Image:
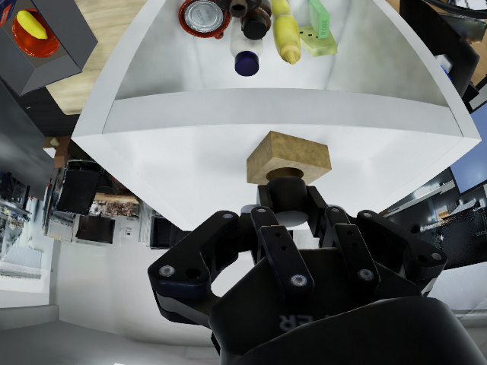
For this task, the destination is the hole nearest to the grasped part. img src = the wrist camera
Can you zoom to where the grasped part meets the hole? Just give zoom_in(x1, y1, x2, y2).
zoom_in(220, 140, 330, 250)
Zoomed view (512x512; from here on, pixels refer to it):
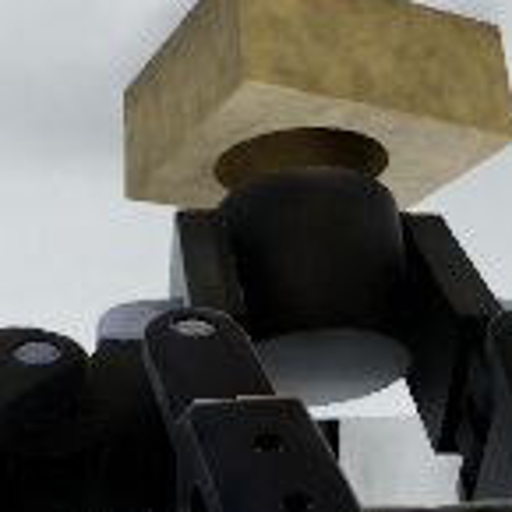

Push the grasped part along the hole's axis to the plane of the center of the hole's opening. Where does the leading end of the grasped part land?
[297, 132]

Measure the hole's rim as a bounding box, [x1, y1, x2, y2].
[213, 127, 389, 201]

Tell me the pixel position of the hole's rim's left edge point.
[211, 174]

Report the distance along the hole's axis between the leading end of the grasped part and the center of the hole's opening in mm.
15.5 mm

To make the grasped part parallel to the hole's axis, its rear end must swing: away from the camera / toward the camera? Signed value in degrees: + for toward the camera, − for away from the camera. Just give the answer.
-11

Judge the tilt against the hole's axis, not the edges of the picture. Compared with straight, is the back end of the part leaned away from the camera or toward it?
Toward the camera

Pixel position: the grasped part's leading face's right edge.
[399, 211]

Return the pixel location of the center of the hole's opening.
[301, 167]

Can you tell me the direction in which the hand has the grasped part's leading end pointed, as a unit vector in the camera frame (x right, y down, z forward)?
[0.02, -0.83, 0.56]

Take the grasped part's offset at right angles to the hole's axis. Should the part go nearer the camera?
No

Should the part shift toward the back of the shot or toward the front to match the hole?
Toward the back

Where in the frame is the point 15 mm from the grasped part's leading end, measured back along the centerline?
[311, 303]

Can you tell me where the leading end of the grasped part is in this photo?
[304, 219]

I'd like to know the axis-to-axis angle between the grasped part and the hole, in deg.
11
